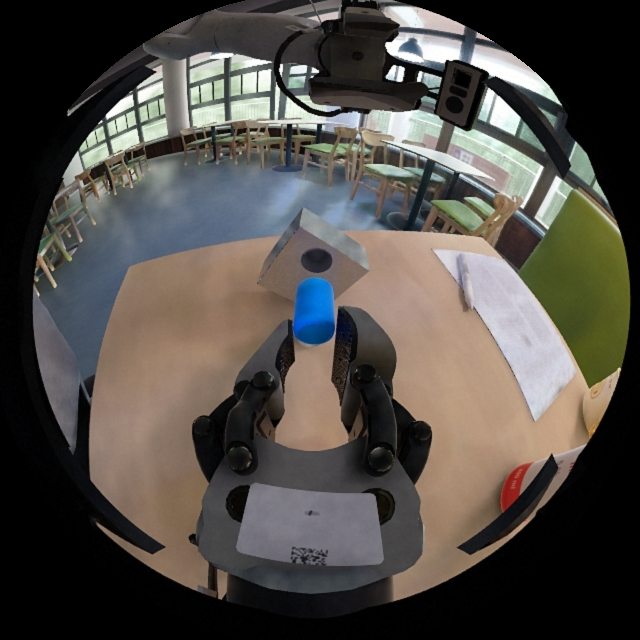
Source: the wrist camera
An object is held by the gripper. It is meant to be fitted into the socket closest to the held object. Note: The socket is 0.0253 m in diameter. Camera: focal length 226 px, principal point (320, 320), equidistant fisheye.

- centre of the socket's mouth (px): (316, 261)
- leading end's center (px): (314, 291)
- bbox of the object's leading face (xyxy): [296, 277, 333, 304]
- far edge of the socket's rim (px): (315, 272)
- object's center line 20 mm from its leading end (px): (314, 313)
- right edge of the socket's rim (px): (332, 262)
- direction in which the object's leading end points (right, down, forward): [0.00, -0.75, 0.66]
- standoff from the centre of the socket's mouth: 38 mm
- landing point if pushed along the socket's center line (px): (316, 257)
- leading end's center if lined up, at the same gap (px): (314, 295)
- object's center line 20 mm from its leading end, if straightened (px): (313, 315)

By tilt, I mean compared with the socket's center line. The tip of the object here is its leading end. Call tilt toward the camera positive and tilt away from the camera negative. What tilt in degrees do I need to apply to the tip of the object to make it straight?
+4°

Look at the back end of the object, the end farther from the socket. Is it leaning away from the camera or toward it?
Toward it

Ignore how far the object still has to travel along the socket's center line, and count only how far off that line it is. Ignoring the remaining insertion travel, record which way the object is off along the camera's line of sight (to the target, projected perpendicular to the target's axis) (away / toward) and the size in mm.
Toward, 3 mm
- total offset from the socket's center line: 3 mm
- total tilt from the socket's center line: 5 deg
